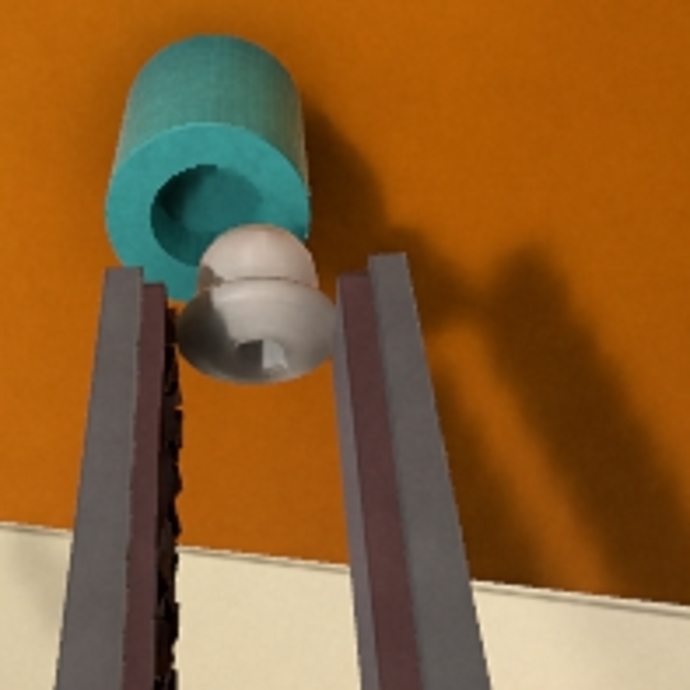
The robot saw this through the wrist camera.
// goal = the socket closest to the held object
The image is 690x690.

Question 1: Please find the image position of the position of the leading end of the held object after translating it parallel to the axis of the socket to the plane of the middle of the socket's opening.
(255, 195)
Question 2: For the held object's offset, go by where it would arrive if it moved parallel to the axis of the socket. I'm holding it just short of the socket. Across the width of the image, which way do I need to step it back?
To the left.
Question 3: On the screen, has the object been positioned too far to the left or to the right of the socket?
It has been positioned too far to the right.
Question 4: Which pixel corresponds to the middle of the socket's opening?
(208, 217)
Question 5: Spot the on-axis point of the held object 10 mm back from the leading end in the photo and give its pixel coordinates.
(258, 339)
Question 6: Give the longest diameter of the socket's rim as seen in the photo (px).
116 px
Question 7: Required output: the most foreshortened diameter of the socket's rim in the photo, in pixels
102 px
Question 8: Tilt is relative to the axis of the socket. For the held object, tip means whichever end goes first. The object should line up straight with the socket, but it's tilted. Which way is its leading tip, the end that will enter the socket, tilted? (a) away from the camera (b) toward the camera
b
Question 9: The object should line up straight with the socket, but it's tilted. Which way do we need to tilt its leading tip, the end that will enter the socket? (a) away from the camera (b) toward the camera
a
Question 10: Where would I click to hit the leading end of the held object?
(255, 251)
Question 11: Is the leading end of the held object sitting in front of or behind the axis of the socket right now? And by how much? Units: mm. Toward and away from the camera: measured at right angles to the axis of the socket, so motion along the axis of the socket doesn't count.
In front, 3.1 mm
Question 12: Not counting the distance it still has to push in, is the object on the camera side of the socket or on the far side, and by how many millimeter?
On the camera side, 3.1 mm.
